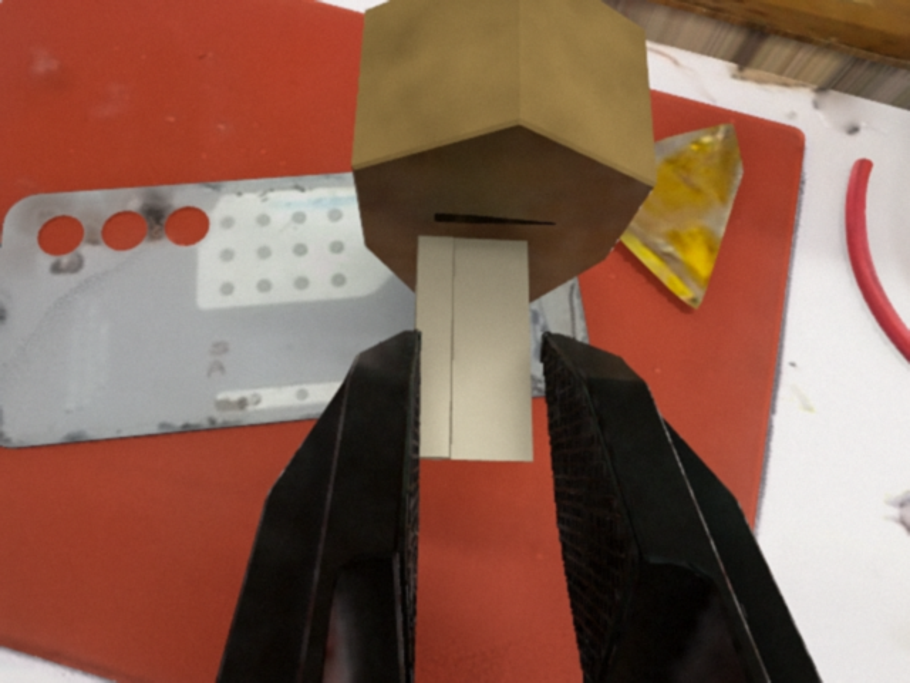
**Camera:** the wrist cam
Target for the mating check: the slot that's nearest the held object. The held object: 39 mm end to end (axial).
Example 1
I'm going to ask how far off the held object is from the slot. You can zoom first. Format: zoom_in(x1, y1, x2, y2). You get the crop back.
zoom_in(300, 170, 660, 530)
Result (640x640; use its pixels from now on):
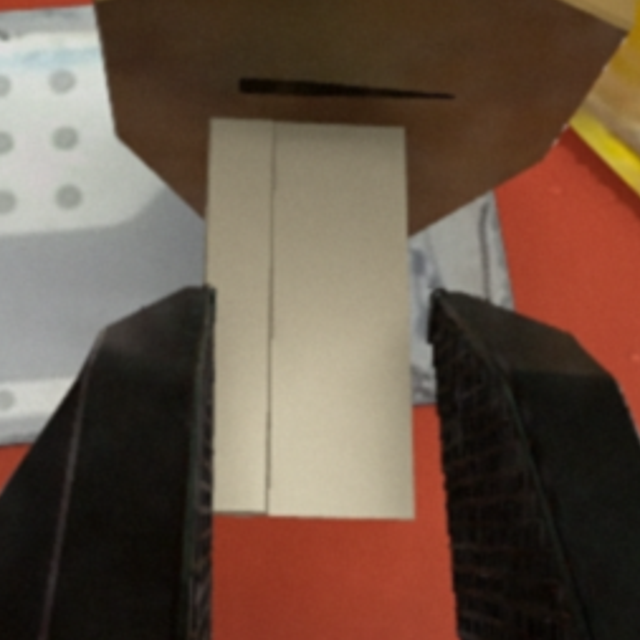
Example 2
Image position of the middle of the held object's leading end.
[307, 123]
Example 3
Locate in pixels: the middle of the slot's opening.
[347, 91]
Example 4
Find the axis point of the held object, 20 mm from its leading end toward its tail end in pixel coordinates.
[306, 313]
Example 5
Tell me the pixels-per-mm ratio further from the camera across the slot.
5.0
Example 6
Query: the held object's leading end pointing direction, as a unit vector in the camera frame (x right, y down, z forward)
[0.02, -0.94, 0.33]
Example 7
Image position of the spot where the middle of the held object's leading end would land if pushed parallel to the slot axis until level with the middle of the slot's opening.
[307, 106]
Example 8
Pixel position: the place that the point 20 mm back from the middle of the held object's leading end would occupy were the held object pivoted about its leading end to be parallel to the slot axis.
[303, 315]
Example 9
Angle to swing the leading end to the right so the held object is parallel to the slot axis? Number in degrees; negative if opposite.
+1
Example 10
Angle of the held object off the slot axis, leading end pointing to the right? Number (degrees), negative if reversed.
-1
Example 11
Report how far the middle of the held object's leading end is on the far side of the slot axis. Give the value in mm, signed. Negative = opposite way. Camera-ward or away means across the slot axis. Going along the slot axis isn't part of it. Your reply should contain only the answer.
+3
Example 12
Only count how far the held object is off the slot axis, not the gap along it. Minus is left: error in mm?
-4 mm
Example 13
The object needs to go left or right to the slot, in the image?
Right
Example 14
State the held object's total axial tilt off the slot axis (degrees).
2
